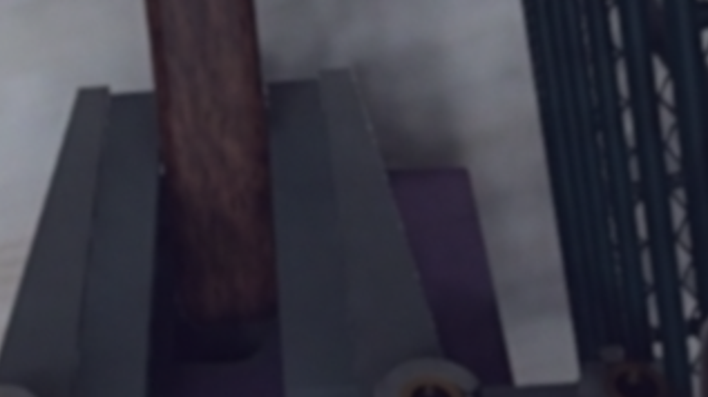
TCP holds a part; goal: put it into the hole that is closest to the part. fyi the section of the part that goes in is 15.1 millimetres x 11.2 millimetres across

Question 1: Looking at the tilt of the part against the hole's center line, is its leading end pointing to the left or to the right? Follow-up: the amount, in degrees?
right, 1°
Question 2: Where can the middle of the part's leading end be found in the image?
(233, 313)
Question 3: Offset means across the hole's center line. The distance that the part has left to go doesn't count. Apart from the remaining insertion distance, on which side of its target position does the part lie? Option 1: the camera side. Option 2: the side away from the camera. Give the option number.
2
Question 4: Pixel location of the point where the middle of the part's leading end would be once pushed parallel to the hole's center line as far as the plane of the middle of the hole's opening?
(234, 318)
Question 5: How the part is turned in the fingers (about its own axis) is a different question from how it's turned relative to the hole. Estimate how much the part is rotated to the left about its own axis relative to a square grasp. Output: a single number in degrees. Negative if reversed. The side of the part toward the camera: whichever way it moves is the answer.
-3
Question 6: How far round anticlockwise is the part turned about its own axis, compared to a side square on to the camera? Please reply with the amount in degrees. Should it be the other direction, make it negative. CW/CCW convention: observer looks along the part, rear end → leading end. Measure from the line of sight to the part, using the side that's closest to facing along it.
-1
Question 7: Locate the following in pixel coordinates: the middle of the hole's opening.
(198, 332)
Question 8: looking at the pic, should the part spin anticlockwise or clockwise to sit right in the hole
clockwise
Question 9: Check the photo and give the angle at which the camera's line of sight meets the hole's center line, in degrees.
55°
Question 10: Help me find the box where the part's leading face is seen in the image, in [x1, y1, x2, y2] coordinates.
[185, 291, 282, 335]
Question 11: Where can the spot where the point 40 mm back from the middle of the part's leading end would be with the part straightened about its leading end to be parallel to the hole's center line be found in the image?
(208, 54)
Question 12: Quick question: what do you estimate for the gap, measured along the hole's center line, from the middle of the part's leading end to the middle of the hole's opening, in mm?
0.9 mm
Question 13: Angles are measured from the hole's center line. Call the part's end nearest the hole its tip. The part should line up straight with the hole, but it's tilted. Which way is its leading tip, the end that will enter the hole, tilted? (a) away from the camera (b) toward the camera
a
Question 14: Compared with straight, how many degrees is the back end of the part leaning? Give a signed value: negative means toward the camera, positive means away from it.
-2°
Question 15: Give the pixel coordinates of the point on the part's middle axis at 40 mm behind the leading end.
(206, 58)
